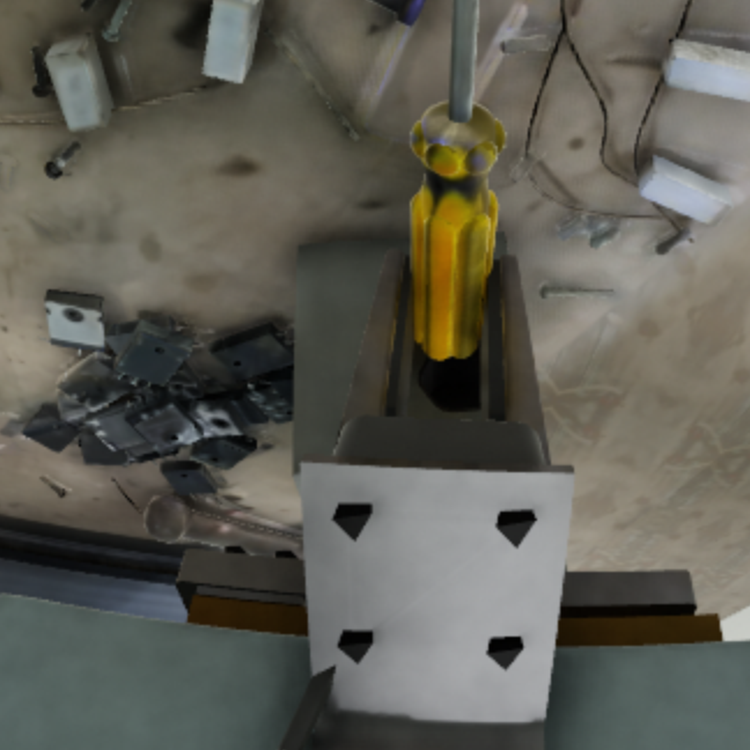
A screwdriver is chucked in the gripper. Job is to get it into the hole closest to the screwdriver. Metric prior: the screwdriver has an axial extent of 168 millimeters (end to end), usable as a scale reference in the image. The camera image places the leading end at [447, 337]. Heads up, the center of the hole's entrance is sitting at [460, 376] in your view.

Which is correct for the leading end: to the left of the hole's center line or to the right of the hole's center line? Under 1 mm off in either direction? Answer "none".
left
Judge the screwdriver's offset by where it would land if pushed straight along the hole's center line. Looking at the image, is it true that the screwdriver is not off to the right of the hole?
Yes
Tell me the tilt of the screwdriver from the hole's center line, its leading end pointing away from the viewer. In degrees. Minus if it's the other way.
-1
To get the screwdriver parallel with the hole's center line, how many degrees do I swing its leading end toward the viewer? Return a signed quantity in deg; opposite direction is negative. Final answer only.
-1
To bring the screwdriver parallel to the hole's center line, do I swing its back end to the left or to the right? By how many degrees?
1 deg left
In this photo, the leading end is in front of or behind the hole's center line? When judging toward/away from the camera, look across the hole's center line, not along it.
behind
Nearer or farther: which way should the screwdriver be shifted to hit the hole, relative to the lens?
Nearer
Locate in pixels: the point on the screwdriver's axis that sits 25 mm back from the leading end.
[450, 273]
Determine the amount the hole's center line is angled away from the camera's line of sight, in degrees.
33
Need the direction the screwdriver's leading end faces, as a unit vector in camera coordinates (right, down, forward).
[-0.05, 0.63, 0.77]
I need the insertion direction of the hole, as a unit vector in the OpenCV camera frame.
[-0.03, 0.62, 0.78]
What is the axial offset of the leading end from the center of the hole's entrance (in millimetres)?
9
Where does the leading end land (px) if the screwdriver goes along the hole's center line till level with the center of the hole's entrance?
[447, 358]
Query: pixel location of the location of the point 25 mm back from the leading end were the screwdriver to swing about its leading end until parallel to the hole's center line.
[449, 274]
